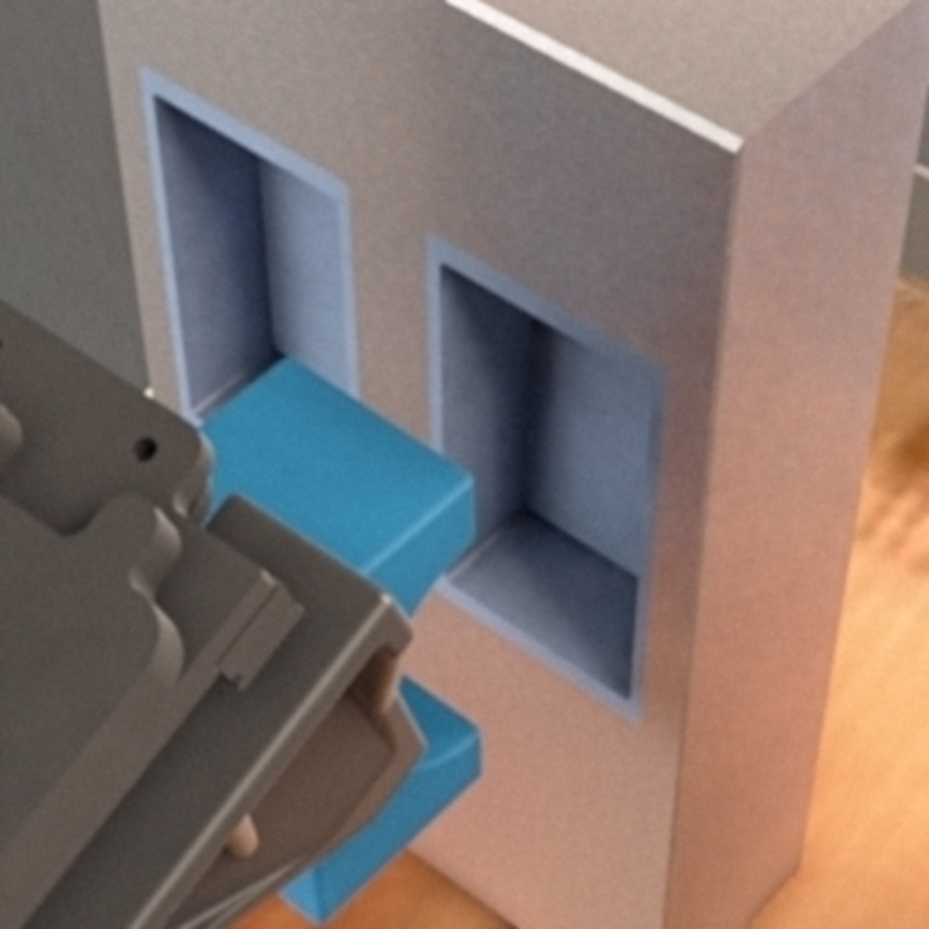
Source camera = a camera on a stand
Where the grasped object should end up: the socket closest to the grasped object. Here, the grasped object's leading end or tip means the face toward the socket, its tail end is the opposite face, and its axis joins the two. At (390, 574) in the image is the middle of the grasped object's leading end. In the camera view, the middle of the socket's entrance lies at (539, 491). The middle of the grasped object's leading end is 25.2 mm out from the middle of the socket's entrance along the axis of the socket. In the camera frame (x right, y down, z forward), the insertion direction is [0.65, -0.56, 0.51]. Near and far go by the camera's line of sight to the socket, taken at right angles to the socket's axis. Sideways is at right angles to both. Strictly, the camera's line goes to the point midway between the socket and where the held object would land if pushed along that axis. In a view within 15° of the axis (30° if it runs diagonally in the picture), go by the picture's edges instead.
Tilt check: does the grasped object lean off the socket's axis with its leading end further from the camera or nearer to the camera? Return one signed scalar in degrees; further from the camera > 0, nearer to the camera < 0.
-1.8
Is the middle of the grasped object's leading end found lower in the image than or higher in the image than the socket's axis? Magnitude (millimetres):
Higher, 5 mm
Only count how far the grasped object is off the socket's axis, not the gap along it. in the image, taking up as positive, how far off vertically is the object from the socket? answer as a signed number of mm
+5 mm
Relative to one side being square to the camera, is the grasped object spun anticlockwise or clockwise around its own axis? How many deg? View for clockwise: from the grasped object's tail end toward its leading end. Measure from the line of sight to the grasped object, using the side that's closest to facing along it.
Anticlockwise, 30.5 deg
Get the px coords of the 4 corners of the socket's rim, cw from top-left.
(439, 259), (652, 384), (630, 702), (444, 580)
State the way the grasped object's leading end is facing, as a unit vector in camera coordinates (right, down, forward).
[0.67, -0.57, 0.48]
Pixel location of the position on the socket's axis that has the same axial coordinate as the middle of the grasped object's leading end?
(410, 606)
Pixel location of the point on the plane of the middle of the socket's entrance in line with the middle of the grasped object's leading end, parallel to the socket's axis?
(520, 460)
